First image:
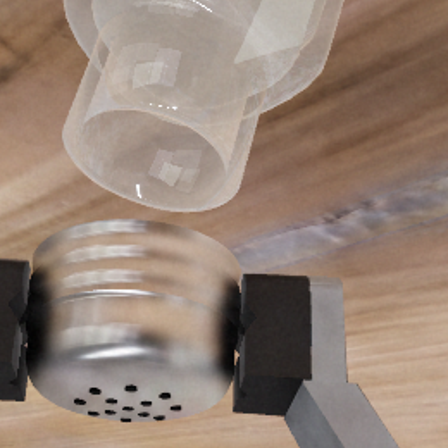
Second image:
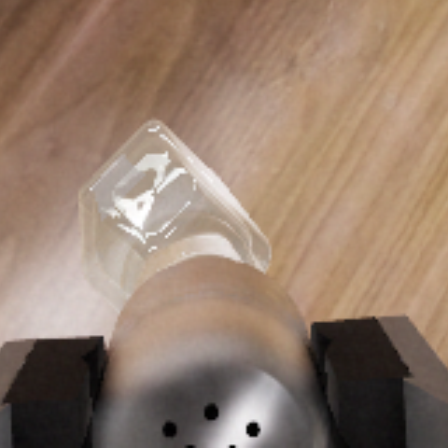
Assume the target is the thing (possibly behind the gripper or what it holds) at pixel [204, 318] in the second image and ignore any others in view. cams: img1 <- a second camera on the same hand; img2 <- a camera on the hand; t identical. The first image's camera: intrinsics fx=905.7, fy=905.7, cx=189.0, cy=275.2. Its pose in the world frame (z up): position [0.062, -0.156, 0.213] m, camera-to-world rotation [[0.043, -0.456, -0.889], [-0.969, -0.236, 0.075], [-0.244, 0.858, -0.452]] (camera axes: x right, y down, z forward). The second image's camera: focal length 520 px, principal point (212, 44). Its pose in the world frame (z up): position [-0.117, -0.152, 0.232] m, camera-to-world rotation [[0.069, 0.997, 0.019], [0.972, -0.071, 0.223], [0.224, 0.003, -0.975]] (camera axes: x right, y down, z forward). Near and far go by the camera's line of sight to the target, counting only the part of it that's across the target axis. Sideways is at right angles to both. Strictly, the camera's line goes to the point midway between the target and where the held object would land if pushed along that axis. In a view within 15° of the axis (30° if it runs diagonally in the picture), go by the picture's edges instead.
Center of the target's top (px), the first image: (151, 160)
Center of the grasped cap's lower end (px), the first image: (136, 272)
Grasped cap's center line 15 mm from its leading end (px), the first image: (131, 361)
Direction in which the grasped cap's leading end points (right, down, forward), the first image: [0.03, -0.89, 0.45]
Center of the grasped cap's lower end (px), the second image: (210, 357)
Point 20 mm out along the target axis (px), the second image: (230, 382)
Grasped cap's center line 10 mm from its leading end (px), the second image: (210, 401)
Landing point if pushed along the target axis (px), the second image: (189, 302)
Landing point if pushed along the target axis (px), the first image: (166, 176)

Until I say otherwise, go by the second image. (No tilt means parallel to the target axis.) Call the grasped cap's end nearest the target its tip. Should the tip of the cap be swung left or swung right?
It should be swung left.

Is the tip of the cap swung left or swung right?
It's swung right.

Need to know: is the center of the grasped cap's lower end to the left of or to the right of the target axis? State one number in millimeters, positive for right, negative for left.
-1.5

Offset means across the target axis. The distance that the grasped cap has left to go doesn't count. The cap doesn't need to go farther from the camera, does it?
Yes, it does.

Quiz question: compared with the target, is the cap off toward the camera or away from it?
Toward it
